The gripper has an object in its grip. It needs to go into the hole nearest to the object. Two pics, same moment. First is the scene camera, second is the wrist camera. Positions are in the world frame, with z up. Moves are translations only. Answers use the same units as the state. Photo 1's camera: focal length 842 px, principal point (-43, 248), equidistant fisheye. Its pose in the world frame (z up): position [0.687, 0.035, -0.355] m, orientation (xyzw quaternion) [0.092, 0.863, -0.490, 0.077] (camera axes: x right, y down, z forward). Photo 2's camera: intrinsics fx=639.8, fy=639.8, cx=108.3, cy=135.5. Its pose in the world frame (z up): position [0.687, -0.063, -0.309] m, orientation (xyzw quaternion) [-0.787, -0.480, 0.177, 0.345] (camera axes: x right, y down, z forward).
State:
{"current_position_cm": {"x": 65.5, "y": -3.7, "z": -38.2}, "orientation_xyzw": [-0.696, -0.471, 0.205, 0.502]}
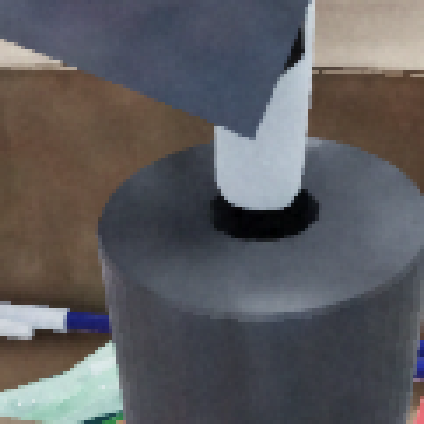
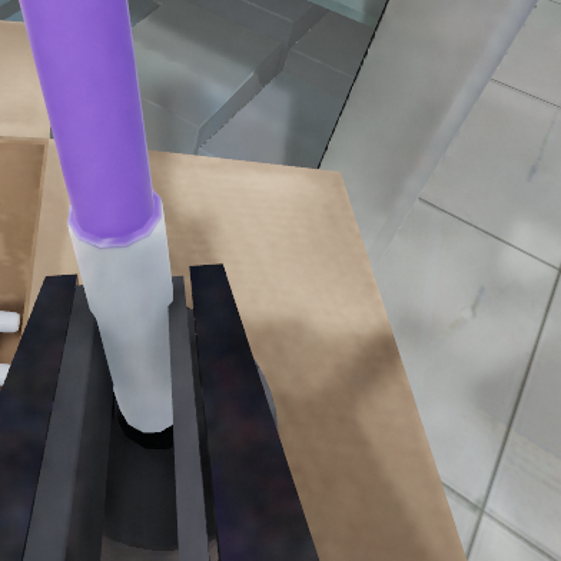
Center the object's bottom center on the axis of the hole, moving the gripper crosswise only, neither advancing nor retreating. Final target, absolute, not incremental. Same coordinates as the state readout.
{"x": 65.5, "y": -3.6, "z": -38.2}

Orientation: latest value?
[-0.696, -0.471, 0.205, 0.502]

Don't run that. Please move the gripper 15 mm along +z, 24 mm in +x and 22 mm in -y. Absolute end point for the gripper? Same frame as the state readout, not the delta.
{"x": 67.9, "y": -5.9, "z": -36.7}
